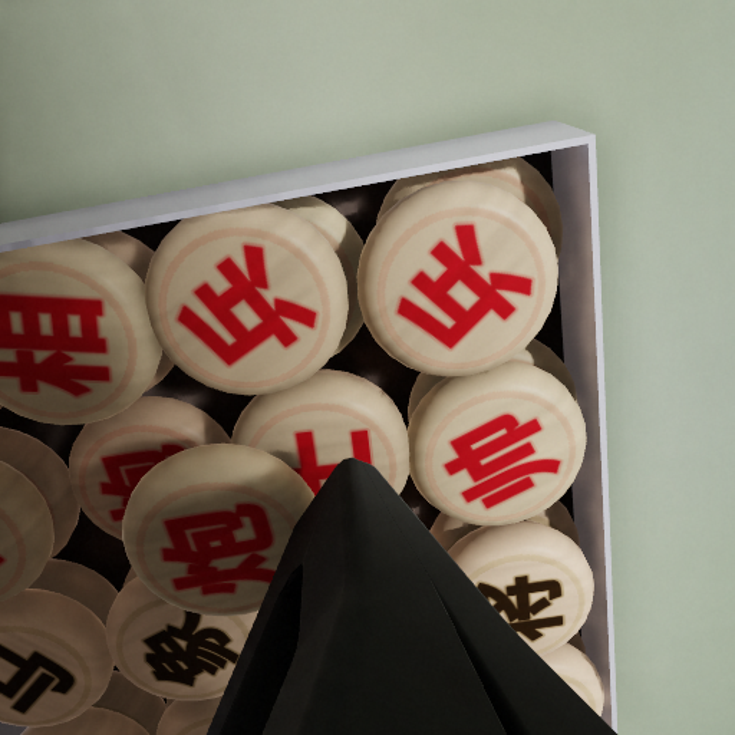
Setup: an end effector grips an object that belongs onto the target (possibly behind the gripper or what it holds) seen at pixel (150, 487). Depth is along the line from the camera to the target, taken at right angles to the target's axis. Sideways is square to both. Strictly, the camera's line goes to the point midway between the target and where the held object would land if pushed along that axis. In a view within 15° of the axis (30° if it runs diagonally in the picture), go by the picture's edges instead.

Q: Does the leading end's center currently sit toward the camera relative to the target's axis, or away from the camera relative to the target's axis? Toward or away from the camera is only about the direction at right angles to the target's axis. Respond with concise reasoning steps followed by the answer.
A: Leading end at [227, 513], target at [150, 487]
Gap along the axis ≈ 10.9 mm
Pushed straight on, it lands at [236, 471]
Its miss has a component of 37.4 px toward the camera
Scale that way ≈ 5.39 px/mm
Offset = 37.4 / 5.39 = 6.9 mm
So: toward
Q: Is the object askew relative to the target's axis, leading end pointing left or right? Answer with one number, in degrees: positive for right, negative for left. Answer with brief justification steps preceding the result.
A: Leading end at [227, 513]
10 mm back along its center line: [219, 561]
If it were straight, that would be at [217, 559]
The difference has a component of 2.4 px right
At about 7.77 px/mm, that's 2.4 / 7.77 = 0.3 mm
Its tail end leans asin(0.3 / 10) = 2° that way, so its leading end points left
So: -2
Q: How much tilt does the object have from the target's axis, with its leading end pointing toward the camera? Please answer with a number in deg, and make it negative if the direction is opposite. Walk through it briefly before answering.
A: If it were straight, the object would be seen about 37° from end-on
It's seen about 38° from end-on
Its tail end leans 38 - 37 = 1° away from the camera, so its leading end points toward the camera
So: +1
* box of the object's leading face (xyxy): [136, 437, 316, 581]
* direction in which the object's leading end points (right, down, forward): [-0.07, -0.44, 0.89]
